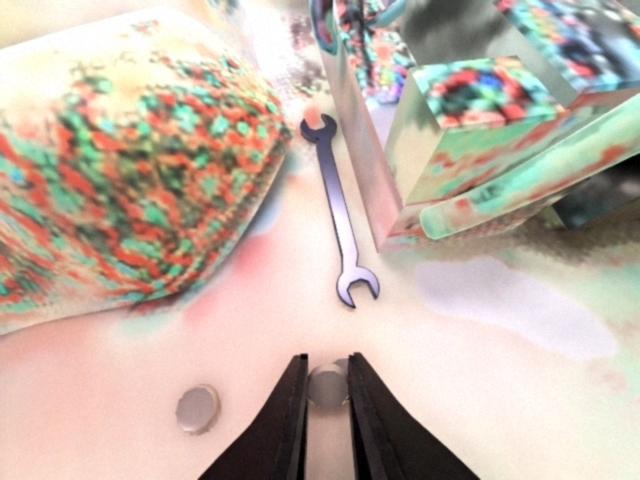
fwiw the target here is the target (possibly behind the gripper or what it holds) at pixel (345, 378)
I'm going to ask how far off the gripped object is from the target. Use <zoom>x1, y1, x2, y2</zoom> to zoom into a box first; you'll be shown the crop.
<zoom>270, 310, 410, 450</zoom>
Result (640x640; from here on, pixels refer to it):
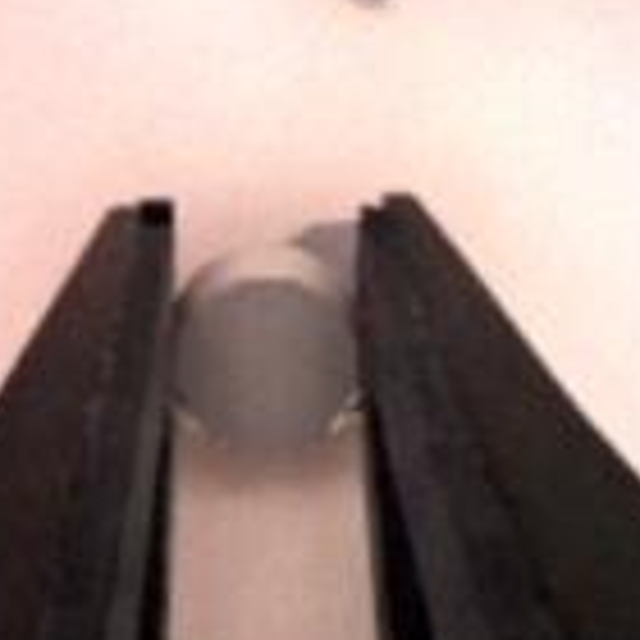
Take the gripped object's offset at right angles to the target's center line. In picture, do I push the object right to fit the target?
Yes
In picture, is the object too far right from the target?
No
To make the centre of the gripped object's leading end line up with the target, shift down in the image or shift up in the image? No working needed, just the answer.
Up
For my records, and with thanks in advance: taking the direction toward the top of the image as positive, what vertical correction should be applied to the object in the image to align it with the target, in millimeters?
+0.6 mm
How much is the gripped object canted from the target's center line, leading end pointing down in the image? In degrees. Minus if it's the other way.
-29
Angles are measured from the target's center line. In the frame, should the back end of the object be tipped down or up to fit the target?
up
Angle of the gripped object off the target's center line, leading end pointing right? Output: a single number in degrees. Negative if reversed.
0
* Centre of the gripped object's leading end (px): [265, 327]
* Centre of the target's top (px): [343, 313]
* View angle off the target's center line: 7 degrees
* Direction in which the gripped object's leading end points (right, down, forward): [0.00, -0.07, 1.00]
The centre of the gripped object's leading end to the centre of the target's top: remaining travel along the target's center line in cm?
Unclear from nearly end-on: probably 0.00 to 1.00 cm. A look from the side would help.
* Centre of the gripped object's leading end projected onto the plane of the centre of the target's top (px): [263, 321]
